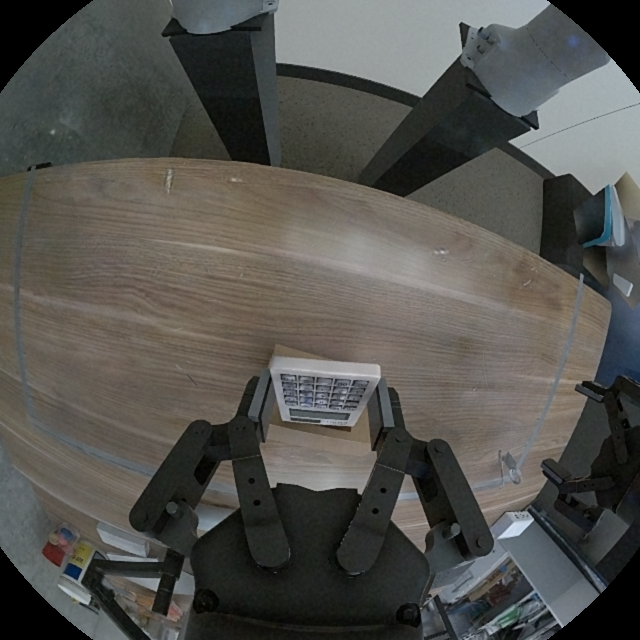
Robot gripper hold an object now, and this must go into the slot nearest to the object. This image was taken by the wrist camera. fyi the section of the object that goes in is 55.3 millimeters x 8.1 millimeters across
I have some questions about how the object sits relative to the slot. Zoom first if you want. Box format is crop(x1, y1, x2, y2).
crop(220, 270, 460, 510)
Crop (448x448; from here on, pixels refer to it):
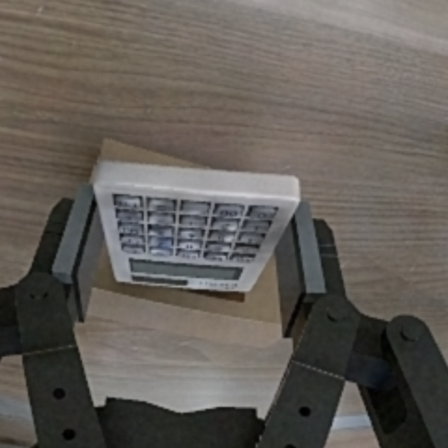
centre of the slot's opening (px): (184, 277)
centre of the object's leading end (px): (183, 279)
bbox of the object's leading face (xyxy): [116, 264, 249, 292]
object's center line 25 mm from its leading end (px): (186, 259)
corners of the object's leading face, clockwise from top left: (118, 264), (249, 274), (249, 292), (116, 281)
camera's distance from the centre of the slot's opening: 23.4 cm
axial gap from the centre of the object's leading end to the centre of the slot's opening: 20.0 mm
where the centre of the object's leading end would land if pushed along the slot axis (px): (169, 296)
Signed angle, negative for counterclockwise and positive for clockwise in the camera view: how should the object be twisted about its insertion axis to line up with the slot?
2.2°
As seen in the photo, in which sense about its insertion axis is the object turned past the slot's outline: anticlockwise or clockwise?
anticlockwise
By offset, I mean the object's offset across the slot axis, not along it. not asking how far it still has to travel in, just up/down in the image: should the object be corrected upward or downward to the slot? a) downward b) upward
b
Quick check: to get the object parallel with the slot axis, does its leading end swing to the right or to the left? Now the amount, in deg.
15.6 degrees left
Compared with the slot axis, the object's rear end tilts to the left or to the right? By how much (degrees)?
15.6 degrees left
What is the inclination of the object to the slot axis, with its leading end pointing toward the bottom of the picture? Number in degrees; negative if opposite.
-7.3
